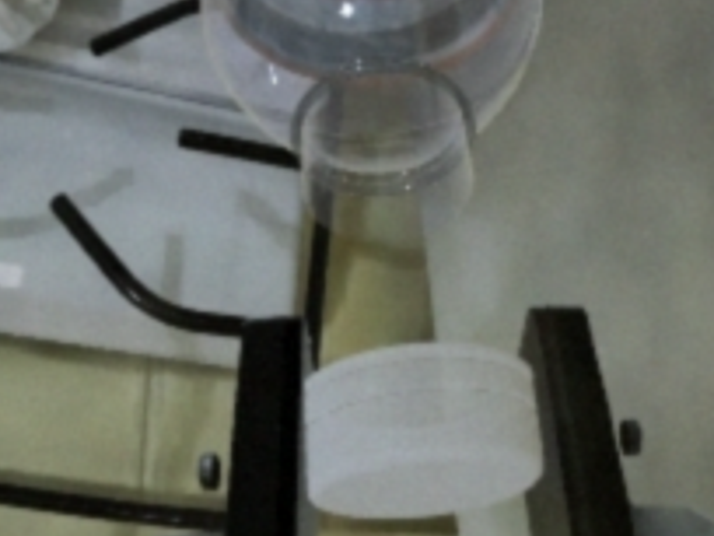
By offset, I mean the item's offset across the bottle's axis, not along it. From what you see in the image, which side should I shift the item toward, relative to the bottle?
The left
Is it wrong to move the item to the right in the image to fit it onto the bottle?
Yes
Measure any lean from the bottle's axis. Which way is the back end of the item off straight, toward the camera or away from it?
Away from the camera, by 5.1°.
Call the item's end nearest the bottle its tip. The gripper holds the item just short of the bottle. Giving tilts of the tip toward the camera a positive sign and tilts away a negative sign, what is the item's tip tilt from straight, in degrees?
+5.1°
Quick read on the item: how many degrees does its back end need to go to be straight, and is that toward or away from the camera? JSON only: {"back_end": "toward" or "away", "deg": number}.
{"back_end": "toward", "deg": 5.1}
